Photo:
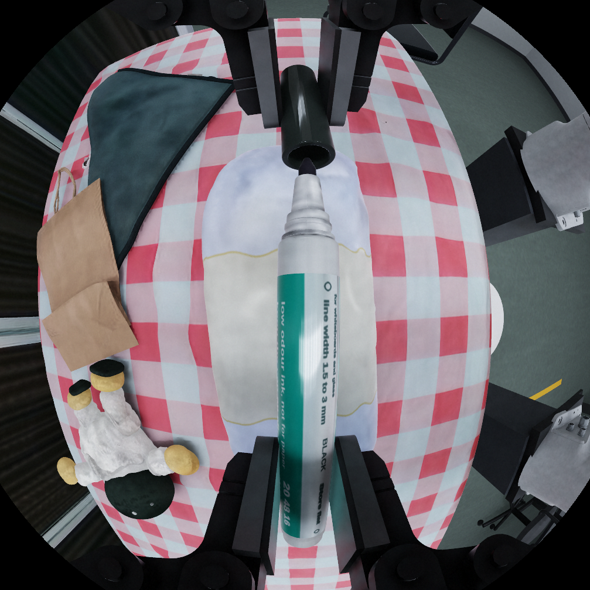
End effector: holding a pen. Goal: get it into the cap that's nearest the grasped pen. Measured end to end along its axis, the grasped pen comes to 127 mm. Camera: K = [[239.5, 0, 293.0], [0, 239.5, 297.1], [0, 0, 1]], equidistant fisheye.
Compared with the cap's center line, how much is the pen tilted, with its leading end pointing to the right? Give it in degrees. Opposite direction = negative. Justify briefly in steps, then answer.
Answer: Leading end at (307, 158)
50 mm back along its center line: (308, 335)
If it were straight, that would be at (322, 334)
The difference has a component of 14.3 px to the left
At about 3.93 px/mm, that's 14.3 / 3.93 = 3.6 mm
Its tail end leans asin(3.6 / 50) = 4° that way, so its leading end points to the right
Answer: 4
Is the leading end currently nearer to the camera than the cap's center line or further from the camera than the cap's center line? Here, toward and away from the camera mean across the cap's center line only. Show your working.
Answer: Leading end at (307, 158), cap at (309, 157)
Gap along the axis ≈ 1.7 mm
Pushed straight in, it lands at (306, 154)
Its miss has a component of 3.5 px nearer to the camera
Scale that way ≈ 1.8 px/mm
Offset = 3.5 / 1.8 = 1.9 mm
Answer: Nearer
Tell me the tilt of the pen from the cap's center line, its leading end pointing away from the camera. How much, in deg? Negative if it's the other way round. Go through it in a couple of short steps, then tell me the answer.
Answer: If it were straight, the pen would be seen about 56° from end-on
It's seen about 54° from end-on
Its tail end leans 56 - 54 = 2° nearer to the camera, so its leading end points further from the camera
Answer: 2
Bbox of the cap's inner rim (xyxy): [288, 145, 329, 168]
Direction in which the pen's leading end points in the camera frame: [0.00, -1.00, 0.04]
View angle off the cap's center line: 56 degrees
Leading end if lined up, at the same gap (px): (309, 162)
